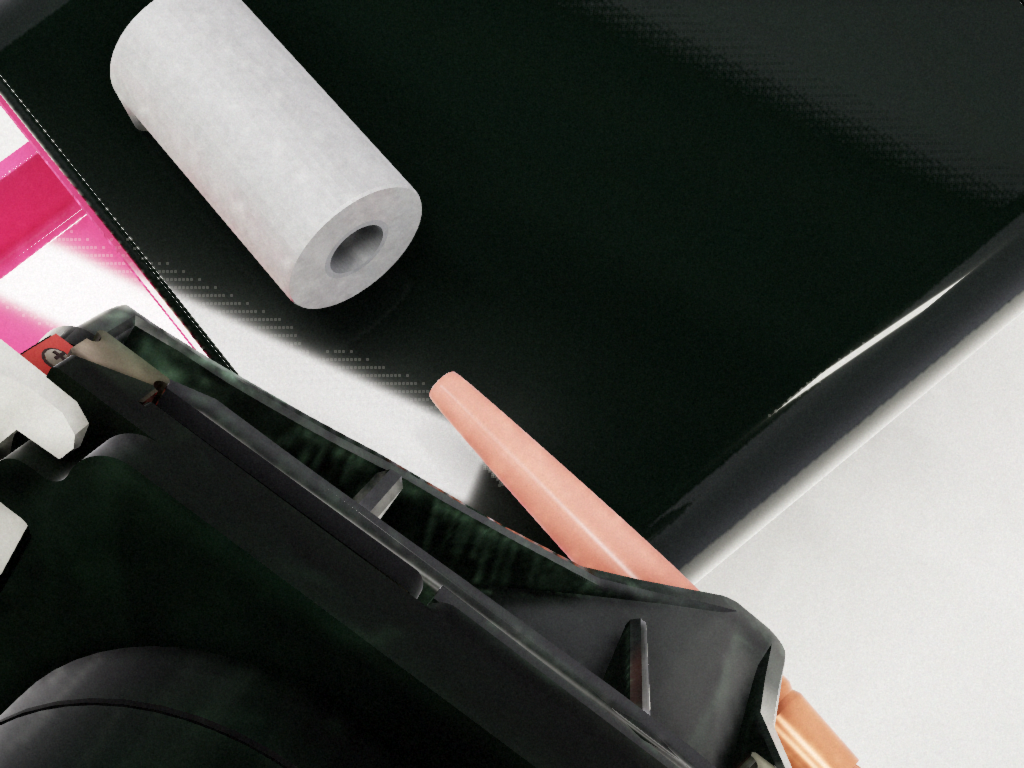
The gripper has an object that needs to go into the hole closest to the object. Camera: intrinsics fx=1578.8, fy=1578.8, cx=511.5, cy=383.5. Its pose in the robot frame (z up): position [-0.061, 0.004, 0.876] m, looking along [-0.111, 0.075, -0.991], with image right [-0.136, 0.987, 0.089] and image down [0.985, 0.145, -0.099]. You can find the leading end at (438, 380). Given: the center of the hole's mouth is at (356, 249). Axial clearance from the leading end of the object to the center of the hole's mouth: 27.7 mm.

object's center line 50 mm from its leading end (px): (644, 588)
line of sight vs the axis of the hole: 62°
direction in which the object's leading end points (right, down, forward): [-0.68, -0.68, 0.28]
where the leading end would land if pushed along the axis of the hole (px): (343, 271)
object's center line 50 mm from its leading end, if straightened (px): (627, 599)

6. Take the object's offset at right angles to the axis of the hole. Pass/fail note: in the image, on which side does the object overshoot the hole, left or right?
Left

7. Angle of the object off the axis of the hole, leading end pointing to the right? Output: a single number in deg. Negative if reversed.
-4

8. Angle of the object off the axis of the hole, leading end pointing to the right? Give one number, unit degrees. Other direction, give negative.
-4

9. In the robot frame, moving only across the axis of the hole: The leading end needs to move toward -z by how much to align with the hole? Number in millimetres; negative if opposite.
-3.3

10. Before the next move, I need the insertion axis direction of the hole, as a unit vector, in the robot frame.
[-0.64, -0.69, -0.33]

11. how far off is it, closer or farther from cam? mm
farther, 3.0 mm

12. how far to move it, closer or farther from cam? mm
closer, 3.0 mm

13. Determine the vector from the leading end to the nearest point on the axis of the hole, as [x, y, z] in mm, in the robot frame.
[-3.7, 1.8, 3.3]

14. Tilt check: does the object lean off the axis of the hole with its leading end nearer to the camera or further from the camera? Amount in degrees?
nearer, 4°

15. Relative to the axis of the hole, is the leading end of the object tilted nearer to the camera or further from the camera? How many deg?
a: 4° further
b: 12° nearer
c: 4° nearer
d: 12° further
c

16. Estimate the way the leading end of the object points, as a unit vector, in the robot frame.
[-0.60, -0.75, -0.27]
